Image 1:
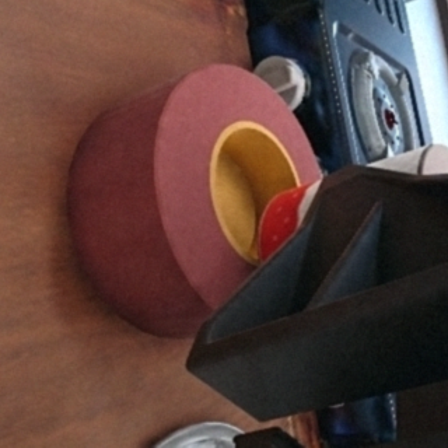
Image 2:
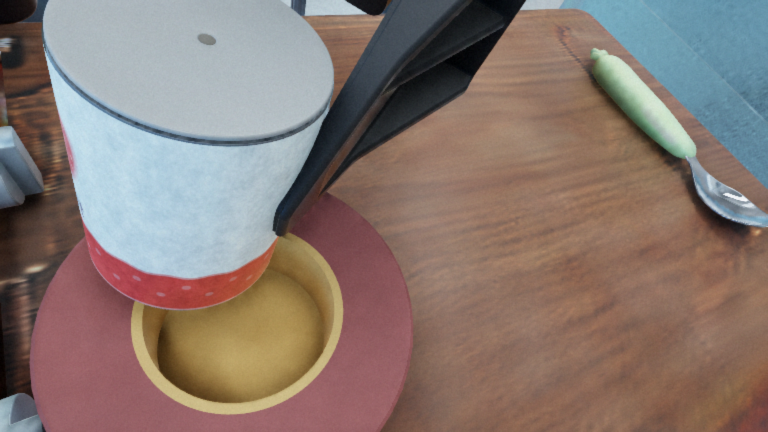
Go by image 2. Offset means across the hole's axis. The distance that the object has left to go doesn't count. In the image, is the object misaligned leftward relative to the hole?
Yes

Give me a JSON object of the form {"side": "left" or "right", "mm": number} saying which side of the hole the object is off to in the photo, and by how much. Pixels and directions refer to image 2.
{"side": "left", "mm": 11}

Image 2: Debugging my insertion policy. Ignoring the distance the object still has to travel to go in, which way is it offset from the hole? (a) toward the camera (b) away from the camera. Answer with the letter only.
b

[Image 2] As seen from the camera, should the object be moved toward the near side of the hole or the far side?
near

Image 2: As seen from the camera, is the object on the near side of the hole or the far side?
far

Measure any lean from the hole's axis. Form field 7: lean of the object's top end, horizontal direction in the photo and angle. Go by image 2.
Right, 8.3°
